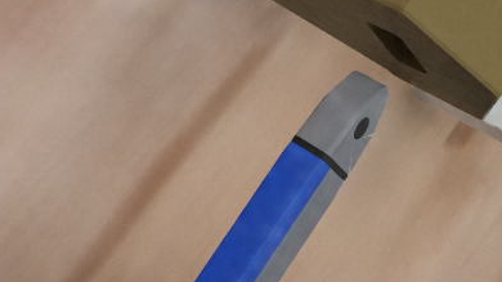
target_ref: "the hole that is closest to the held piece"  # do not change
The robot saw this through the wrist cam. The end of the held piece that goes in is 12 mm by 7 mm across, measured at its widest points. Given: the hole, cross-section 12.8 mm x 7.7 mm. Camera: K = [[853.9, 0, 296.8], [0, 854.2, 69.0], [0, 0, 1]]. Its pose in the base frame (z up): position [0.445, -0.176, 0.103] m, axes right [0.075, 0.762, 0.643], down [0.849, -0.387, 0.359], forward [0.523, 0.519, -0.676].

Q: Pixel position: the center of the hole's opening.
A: [397, 48]
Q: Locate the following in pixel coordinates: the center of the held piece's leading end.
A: [373, 79]
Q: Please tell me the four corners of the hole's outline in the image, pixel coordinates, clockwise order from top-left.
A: [363, 19], [399, 36], [430, 76], [395, 59]
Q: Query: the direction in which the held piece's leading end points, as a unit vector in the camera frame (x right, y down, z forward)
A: [0.56, -0.81, 0.16]
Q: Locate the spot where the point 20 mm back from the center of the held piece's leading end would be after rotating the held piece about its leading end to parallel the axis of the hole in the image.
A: [300, 180]
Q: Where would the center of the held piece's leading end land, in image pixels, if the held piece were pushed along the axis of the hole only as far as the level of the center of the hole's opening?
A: [394, 50]
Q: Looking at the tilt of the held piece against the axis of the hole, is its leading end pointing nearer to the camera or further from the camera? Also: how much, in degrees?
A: 1.1 degrees further
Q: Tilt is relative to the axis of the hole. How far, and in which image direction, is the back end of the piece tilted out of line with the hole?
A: 1.8° to the right
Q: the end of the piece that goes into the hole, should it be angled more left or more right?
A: right
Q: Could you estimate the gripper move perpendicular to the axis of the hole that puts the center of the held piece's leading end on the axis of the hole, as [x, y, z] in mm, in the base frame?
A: [-1.4, -0.9, 1.7]
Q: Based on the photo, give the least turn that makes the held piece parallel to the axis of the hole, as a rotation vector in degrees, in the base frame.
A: [2, 1, 0]
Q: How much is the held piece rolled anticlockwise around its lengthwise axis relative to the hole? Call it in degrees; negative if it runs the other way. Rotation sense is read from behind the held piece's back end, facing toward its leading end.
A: -11.8
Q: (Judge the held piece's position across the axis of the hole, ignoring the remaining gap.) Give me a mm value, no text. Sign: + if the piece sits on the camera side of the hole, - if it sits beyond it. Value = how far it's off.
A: -2.4
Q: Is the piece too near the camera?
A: No
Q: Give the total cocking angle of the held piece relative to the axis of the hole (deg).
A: 2.1
